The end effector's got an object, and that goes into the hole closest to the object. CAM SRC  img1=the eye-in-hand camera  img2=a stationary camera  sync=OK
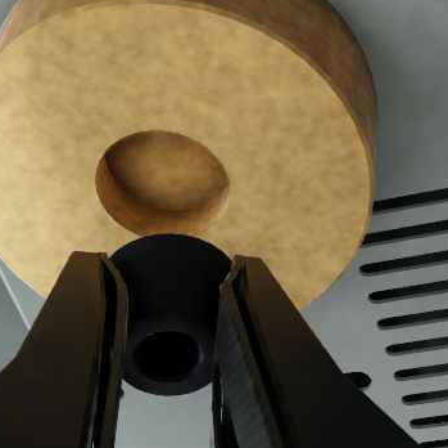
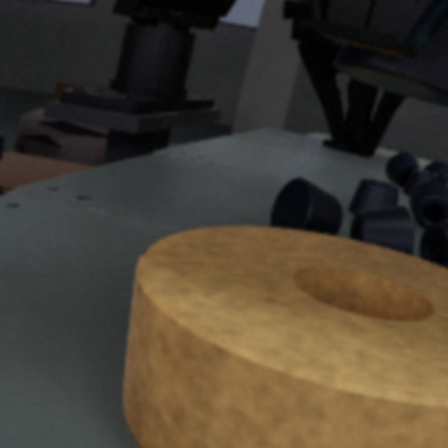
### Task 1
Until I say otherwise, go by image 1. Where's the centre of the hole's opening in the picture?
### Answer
(162, 187)
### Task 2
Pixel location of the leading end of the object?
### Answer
(169, 287)
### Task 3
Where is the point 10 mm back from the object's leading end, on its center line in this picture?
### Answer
(168, 341)
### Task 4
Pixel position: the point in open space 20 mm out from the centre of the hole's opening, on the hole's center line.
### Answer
(140, 276)
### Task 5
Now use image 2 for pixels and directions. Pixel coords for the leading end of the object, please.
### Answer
(397, 86)
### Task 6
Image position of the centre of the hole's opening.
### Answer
(363, 291)
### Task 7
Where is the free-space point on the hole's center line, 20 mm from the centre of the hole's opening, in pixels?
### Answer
(402, 147)
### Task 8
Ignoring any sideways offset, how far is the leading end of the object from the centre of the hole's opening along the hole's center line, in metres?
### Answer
0.0276 m
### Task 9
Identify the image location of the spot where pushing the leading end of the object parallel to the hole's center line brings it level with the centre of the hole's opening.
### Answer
(347, 274)
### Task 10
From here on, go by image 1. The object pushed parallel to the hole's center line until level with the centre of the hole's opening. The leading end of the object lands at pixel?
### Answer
(196, 162)
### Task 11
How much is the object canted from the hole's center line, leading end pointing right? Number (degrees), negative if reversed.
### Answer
-7.1
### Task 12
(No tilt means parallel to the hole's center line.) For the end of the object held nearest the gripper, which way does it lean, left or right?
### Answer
right
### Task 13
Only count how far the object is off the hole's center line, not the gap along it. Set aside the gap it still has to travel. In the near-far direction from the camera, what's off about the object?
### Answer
It's too near the camera.
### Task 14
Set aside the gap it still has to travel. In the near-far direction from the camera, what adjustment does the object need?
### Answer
Move it farther from the camera.
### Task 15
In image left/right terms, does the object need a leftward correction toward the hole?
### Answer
Yes
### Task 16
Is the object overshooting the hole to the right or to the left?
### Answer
right
